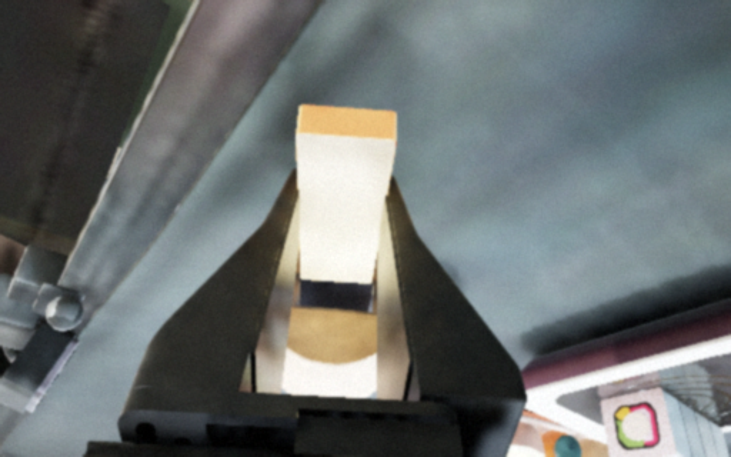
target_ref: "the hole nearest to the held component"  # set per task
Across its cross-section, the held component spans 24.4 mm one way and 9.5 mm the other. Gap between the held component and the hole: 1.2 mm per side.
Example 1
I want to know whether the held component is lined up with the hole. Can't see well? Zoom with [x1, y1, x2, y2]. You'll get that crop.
[210, 70, 500, 360]
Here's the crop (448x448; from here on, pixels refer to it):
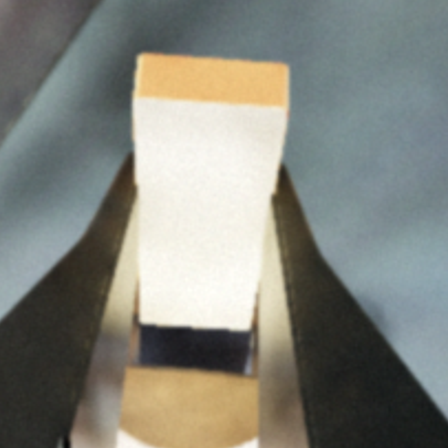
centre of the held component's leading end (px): [196, 308]
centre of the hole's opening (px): [194, 345]
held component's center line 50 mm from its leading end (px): [205, 175]
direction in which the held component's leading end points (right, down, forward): [-0.07, 0.54, 0.84]
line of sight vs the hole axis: 29°
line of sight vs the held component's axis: 29°
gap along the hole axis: 9 mm
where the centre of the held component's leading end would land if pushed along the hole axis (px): [194, 329]
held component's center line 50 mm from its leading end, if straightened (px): [209, 168]

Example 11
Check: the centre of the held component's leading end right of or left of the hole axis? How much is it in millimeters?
0 mm

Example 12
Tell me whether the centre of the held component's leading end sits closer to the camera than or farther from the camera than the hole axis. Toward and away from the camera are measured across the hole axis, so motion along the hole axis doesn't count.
farther

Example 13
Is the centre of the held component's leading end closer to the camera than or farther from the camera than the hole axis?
farther

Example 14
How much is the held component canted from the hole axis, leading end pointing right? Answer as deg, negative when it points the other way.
1

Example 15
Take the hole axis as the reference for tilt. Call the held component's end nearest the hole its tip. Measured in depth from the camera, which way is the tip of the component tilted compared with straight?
Away from the camera

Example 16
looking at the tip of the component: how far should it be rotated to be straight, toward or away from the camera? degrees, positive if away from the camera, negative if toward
-2°

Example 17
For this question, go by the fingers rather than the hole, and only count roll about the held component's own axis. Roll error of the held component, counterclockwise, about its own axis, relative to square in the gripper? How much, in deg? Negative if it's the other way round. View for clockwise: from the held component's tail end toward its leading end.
0
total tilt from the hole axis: 2°
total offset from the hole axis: 4 mm
